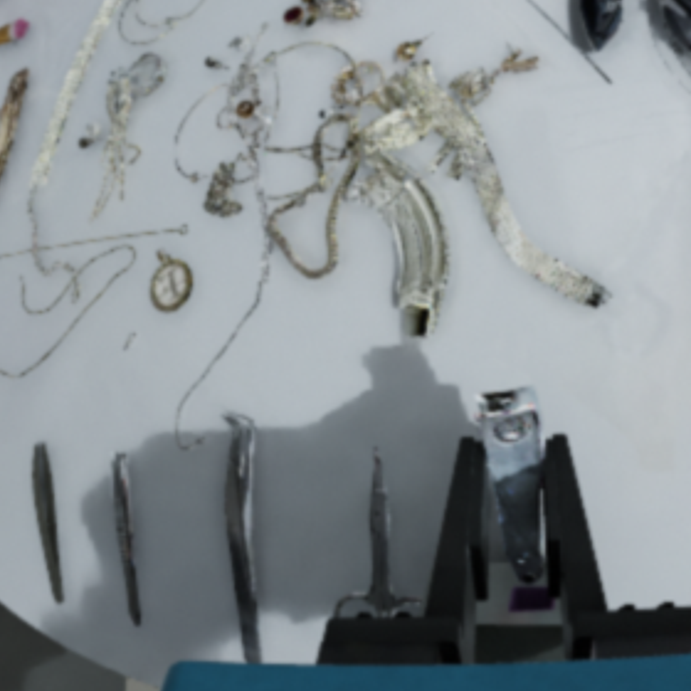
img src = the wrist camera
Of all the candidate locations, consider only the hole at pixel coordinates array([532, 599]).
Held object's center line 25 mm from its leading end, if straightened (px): (522, 520)
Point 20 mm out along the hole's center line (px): (527, 553)
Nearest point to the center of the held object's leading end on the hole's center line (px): (532, 596)
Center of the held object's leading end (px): (529, 577)
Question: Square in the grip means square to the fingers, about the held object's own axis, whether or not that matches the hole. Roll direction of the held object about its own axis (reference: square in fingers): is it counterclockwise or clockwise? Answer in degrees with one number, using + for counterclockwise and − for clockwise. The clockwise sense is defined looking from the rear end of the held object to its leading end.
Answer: 0
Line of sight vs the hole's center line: 45°
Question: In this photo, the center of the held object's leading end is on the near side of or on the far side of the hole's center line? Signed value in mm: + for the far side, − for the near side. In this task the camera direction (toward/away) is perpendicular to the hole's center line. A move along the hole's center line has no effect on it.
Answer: 9.6
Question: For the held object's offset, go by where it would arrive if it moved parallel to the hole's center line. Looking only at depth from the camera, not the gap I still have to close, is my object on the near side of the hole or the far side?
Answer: It's on the far side.
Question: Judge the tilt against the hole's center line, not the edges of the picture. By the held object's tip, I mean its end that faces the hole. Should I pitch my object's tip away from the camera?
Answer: No.
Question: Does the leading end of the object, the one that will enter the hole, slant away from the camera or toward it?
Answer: away
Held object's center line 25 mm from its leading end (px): (523, 528)
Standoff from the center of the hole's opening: 1.0 mm
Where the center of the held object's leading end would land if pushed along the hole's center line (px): (529, 579)
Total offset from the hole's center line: 9.6 mm
